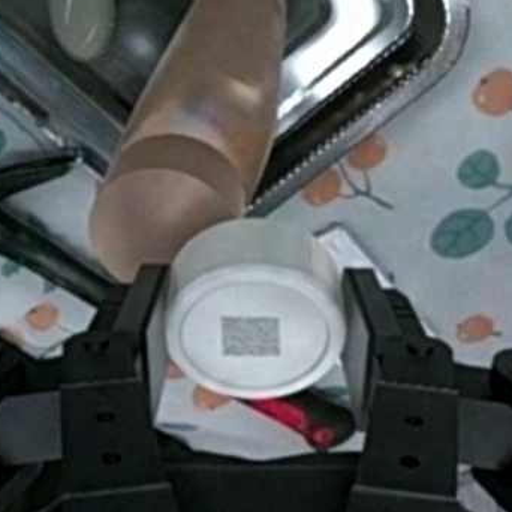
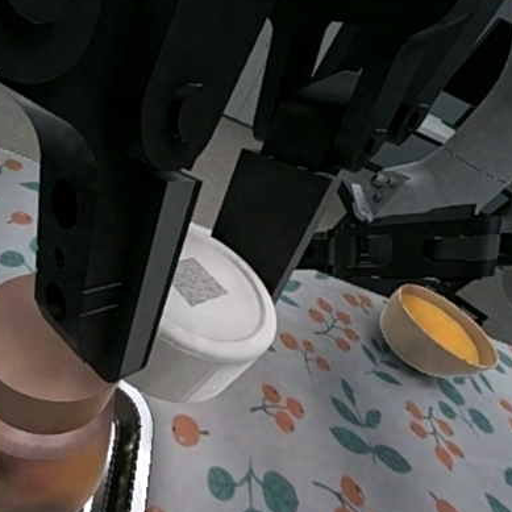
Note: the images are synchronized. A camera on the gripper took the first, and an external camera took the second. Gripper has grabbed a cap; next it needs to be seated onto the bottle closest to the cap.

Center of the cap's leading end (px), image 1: [254, 288]
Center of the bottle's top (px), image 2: [59, 328]
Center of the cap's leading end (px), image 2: [162, 327]
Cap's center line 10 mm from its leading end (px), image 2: [180, 301]
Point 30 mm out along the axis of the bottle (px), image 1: [138, 320]
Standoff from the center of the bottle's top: 3.6 mm
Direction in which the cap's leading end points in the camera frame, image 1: [-0.04, -0.58, 0.81]
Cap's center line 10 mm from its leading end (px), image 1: [254, 316]
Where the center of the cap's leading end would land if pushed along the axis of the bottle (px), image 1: [255, 279]
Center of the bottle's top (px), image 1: [162, 237]
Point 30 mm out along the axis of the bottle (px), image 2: [89, 224]
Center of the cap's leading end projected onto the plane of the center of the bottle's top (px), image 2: [156, 336]
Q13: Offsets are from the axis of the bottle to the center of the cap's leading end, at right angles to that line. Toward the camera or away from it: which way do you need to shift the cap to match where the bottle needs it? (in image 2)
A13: Toward
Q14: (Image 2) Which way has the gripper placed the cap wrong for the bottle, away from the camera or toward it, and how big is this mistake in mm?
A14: Away from the camera, 11.1 mm.
